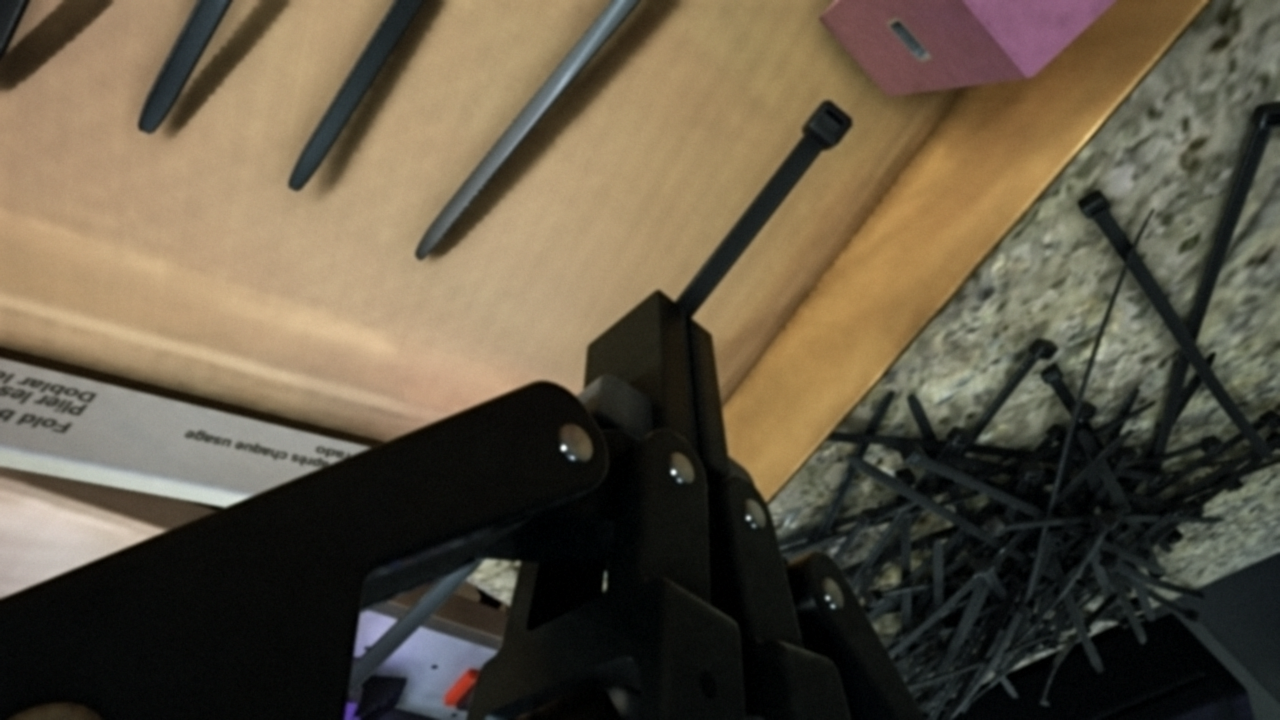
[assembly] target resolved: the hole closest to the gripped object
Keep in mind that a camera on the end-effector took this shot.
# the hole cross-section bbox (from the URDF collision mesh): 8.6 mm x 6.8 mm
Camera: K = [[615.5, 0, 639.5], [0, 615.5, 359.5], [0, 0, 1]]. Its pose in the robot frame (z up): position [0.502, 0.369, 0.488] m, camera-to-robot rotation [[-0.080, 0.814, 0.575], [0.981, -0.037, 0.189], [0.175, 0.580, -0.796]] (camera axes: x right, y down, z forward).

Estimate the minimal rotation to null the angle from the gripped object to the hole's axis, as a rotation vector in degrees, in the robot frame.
[7, 9, 1]
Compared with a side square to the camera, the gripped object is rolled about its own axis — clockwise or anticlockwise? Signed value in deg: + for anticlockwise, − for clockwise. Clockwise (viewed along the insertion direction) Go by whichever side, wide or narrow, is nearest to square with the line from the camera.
-5
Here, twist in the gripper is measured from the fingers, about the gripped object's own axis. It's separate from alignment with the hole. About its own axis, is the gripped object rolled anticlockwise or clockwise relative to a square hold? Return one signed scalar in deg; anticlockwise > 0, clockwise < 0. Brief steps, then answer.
Across its leading end, its midline runs from (824, 98) to (852, 123)
Square in the fingers, that would run from (827, 97) to (849, 124)
So it's rolled about 23° anticlockwise
Answer: 23
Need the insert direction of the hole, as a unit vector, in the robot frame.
[-0.78, 0.63, 0.00]
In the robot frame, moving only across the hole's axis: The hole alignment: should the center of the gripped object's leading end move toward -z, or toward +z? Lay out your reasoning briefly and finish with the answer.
Move to the right ≈ 0.1 mm, along [0.55, 0.68, 0.49]
Move away from the viewer ≈ 1.6 mm, along [0.30, 0.38, -0.87]
z: 0.1 × 0.49 + 1.6 × -0.87 = -1.3 mm
Answer: -z
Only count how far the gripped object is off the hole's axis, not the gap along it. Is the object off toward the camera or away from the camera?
toward the camera
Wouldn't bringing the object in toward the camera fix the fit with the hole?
No
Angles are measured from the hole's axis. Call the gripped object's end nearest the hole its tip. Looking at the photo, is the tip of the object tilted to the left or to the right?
To the left.
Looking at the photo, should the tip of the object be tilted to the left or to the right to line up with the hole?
To the right.
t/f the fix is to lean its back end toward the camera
false
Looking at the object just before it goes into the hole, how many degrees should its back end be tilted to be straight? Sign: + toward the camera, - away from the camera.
-11°
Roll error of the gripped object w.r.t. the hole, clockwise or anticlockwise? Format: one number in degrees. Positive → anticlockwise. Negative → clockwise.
4
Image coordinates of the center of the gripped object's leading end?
(838, 111)
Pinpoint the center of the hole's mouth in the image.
(908, 40)
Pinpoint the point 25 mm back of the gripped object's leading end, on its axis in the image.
(751, 213)
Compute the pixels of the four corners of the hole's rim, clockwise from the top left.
(888, 25), (899, 20), (930, 55), (918, 59)
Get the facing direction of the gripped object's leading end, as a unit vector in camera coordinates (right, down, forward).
[0.64, -0.75, -0.16]
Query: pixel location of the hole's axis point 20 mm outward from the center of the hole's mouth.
(825, 124)
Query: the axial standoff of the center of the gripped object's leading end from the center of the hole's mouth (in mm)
16.8
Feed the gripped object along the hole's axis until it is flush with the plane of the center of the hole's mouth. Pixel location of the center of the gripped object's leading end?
(910, 38)
